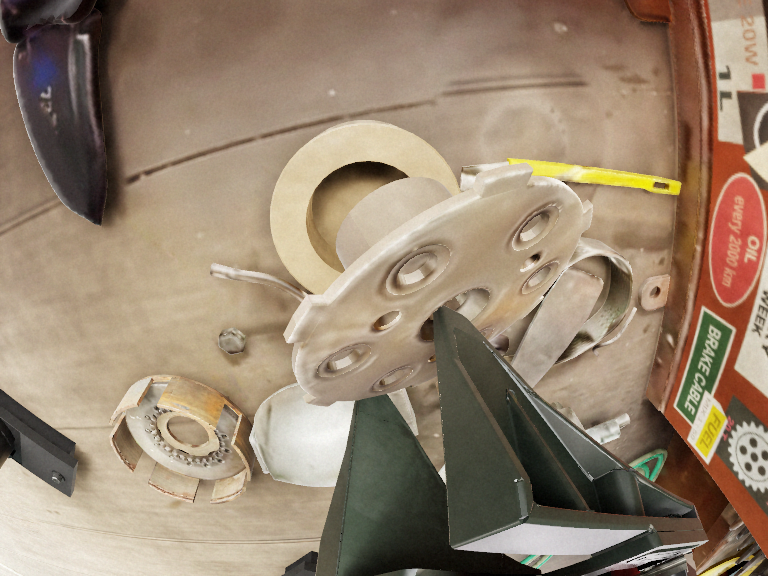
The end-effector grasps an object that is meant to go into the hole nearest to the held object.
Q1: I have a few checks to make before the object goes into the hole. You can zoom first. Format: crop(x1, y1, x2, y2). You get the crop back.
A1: crop(220, 90, 530, 400)
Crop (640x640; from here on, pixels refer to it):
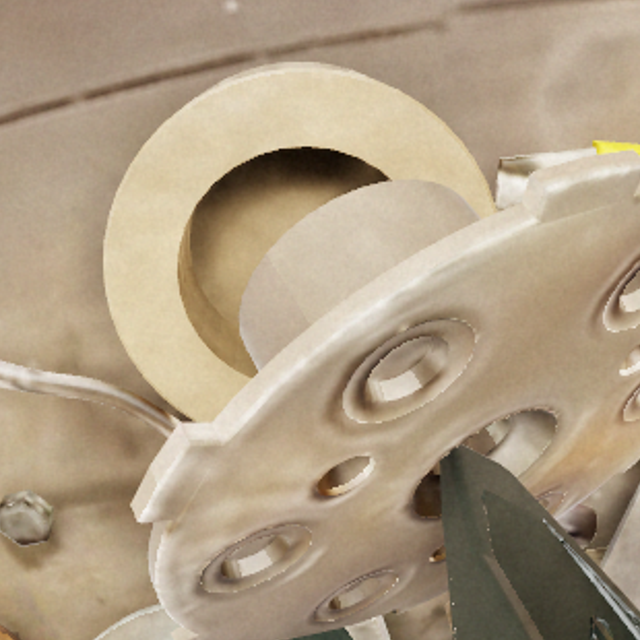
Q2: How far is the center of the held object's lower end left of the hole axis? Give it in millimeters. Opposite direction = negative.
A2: -10.4
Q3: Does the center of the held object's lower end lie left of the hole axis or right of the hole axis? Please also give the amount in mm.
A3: 10.4 mm right
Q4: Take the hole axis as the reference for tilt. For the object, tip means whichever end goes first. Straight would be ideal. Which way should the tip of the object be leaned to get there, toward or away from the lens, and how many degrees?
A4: Away from the lens, 34°
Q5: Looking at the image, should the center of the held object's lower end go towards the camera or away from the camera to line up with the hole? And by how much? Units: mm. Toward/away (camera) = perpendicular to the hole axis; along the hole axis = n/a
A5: 2.0 mm away
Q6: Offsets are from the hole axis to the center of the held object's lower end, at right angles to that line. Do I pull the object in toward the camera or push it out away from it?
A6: Push it out away from the camera, 2.0 mm.
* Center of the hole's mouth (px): [304, 272]
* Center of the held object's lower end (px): [361, 282]
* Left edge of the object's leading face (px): [242, 340]
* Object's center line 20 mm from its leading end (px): [416, 362]
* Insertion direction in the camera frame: [-0.07, -0.44, 0.90]
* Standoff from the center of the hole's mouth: 20.9 mm
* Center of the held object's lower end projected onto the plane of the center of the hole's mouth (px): [351, 253]
